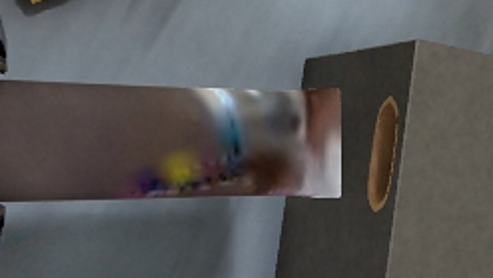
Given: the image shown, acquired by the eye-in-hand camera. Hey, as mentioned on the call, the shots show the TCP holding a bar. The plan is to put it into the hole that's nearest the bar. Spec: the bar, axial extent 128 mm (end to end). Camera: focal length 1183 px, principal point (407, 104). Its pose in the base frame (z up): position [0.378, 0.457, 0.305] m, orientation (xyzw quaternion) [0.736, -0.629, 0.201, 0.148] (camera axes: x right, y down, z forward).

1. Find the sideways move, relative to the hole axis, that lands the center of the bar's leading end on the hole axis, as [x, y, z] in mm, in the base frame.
[0.4, 0.0, -14.6]
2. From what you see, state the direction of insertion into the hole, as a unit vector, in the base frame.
[0.00, -1.00, 0.00]
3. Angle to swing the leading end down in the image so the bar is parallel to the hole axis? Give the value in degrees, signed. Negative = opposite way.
7
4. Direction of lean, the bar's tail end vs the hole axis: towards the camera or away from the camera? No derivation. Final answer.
Towards
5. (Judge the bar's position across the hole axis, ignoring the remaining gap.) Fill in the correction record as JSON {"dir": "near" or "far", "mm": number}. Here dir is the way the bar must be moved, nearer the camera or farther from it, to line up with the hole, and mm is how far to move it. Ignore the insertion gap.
{"dir": "far", "mm": 14.6}
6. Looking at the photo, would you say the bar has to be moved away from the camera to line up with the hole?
Yes
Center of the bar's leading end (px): (340, 142)
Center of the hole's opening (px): (382, 153)
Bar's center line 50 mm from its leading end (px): (110, 141)
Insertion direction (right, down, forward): [0.87, 0.17, 0.47]
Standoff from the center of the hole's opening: 17.6 mm
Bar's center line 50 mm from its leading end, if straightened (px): (98, 102)
